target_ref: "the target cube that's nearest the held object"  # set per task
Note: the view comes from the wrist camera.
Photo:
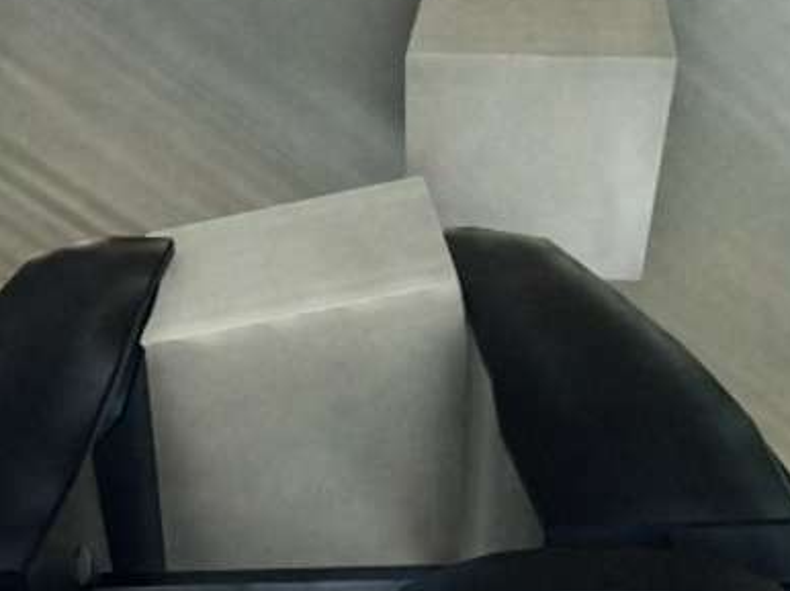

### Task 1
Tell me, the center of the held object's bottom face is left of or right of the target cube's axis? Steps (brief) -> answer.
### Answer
Leading end at [312, 330], target cube at [528, 173]
Gap along the axis ≈ 23.5 mm
Pushed straight on, it lands at [347, 214]
Its miss has a component of 171.5 px left
Scale that way ≈ 8.47 px/mm
Offset = 171.5 / 8.47 = 20.2 mm
Answer: Left
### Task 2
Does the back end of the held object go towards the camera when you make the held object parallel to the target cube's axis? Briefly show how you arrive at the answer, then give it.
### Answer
If it were straight, the held object would be seen about 39° from end-on
It's seen about 24° from end-on
Its back end leans 39 - 24 = 15° towards the camera, so its leading end points away from the camera
Answer: No
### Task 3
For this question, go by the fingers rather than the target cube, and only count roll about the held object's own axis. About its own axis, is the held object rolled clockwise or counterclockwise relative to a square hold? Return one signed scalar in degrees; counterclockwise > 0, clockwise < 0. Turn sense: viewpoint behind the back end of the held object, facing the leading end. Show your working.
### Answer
Across its leading end, its midline runs from [181, 356] to [446, 303]
Square in the fingers, that would run from [177, 334] to [448, 325]
So it's rolled about 10° counterclockwise
Answer: +10
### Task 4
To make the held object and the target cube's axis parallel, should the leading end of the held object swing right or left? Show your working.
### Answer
Leading end at [312, 330]
20 mm back along its center line: [312, 424]
If it were straight, that would be at [272, 464]
The difference has a component of 35.2 px right
At about 11.16 px/mm, that's 35.2 / 11.16 = 3.2 mm
Its back end leans asin(3.2 / 20) = 9° that way, so its leading end points left
Answer: Right
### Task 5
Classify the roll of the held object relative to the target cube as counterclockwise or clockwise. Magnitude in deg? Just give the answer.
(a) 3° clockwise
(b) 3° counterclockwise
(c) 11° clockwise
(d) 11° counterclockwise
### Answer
d
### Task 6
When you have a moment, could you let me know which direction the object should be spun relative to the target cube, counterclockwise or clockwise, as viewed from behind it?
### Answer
Clockwise
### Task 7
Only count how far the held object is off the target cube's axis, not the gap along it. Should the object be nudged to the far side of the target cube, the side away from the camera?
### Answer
No
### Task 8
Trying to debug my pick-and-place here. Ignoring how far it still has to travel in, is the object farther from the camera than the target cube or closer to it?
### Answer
Farther
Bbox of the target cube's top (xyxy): [403, 52, 680, 283]
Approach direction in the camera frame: [0.20, -0.61, 0.77]
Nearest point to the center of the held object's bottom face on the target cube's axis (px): [523, 292]
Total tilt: 17°
